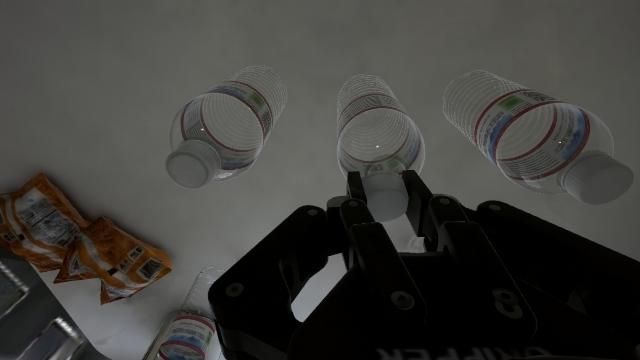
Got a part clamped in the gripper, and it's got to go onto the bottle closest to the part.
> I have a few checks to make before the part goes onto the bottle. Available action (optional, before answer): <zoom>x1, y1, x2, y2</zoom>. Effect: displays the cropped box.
<zoom>320, 130, 460, 270</zoom>
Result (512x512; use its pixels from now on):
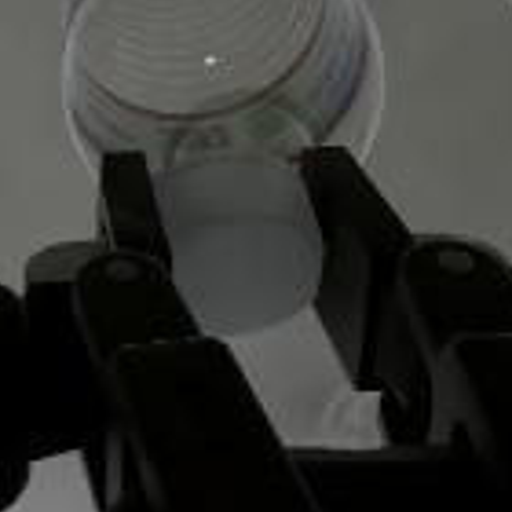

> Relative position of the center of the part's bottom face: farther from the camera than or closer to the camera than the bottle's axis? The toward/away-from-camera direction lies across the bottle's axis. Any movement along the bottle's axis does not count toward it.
closer

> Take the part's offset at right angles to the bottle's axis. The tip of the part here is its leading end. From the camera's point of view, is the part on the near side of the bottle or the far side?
The near side.

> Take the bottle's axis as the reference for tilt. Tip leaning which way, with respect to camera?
Toward the camera.
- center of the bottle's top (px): x=244, y=168
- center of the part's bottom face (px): x=219, y=214
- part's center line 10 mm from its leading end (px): x=230, y=258
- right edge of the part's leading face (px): x=307, y=192
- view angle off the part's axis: 43°
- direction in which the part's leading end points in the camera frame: [0.00, -0.64, 0.77]
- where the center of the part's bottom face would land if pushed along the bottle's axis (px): x=206, y=164
